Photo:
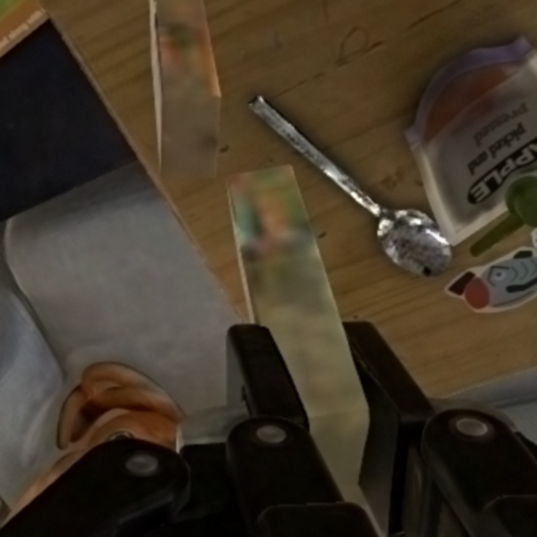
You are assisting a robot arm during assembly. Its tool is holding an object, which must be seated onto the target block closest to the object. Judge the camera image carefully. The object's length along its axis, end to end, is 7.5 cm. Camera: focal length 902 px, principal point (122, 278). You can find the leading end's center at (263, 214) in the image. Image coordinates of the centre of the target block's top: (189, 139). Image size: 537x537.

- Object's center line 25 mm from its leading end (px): (280, 279)
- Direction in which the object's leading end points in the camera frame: [-0.02, -0.61, 0.79]
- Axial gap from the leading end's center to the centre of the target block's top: 32.6 mm
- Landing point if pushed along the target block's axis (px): (248, 139)
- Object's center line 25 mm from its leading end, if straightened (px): (278, 284)
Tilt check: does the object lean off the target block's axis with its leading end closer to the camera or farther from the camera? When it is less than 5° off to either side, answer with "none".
none
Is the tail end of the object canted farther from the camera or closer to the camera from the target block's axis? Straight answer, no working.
Closer
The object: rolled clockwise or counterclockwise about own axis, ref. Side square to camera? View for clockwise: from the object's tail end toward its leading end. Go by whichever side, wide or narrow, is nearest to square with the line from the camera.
Clockwise
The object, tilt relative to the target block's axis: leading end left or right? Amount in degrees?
2° left
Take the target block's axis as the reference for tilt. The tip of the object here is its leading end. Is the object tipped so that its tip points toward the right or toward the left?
Its tip points toward the left.
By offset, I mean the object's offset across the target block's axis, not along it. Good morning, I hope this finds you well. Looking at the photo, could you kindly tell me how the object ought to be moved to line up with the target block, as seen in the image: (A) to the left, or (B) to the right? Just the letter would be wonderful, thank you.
A
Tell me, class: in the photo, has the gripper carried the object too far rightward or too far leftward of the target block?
It has carried it too far rightward.
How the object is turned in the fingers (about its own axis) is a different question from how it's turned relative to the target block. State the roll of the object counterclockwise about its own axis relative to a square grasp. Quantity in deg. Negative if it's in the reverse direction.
11
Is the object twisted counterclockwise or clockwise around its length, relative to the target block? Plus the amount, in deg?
10° counterclockwise
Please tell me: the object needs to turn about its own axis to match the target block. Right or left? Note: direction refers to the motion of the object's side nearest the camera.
Right
